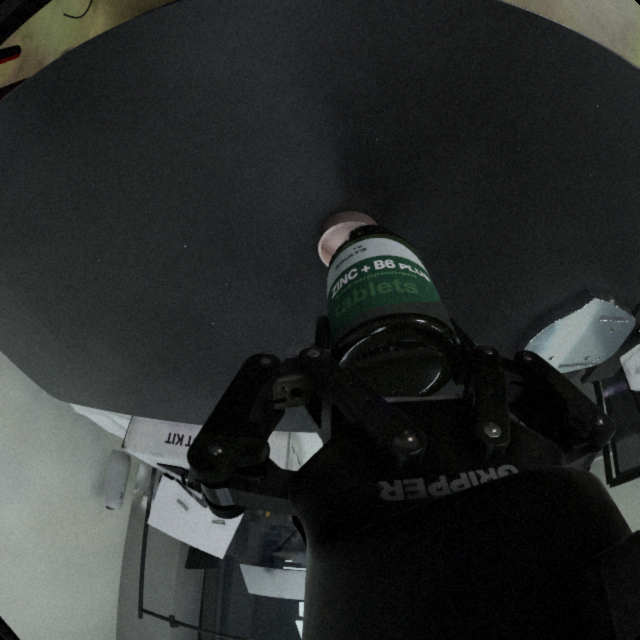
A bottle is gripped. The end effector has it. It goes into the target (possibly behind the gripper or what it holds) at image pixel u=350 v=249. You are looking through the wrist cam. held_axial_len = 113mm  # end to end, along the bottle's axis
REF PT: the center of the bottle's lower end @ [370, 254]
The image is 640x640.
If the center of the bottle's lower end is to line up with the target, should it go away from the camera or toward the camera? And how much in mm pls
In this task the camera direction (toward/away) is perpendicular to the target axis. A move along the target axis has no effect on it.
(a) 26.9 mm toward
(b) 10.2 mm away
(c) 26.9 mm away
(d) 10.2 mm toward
b
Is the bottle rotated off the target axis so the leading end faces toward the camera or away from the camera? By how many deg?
Away, 9°
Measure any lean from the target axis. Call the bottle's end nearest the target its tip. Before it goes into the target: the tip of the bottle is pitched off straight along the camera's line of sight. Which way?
Away from the lens
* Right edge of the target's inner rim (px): [381, 246]
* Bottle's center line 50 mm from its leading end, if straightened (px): [376, 303]
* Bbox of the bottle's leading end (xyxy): [337, 224, 401, 281]
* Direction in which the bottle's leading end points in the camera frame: [0.02, -0.65, 0.76]
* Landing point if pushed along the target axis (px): [367, 237]
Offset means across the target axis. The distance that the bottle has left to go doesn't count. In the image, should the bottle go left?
Yes
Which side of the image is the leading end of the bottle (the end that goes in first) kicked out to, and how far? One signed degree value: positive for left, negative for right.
2°
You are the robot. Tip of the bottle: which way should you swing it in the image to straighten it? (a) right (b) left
a
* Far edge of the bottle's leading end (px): [372, 280]
